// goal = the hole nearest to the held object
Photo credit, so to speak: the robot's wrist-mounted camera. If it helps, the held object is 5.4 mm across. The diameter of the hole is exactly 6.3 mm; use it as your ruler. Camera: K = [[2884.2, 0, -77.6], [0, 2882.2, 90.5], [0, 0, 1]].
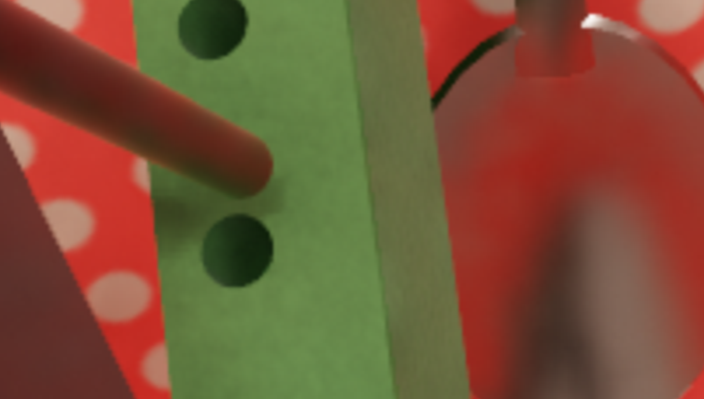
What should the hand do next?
Tilt the held object's back end 3 degrees to the left and 8 degrees toward the top of the picture, pivoting on its leading end. Shift the held object 4.9 mm to the left and 3.3 mm toward the bottom of the picture. Then slide it straight in.

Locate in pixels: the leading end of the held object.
(240,166)

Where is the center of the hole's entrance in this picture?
(237,251)

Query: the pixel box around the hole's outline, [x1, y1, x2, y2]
[201, 214, 273, 288]

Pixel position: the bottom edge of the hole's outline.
(238,288)

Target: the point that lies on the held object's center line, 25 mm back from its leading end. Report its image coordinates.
(154,122)

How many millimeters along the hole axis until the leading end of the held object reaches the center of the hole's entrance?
13.7 mm

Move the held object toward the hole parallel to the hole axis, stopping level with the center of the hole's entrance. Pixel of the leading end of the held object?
(291,207)

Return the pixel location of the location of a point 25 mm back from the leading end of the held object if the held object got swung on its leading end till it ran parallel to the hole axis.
(132,79)
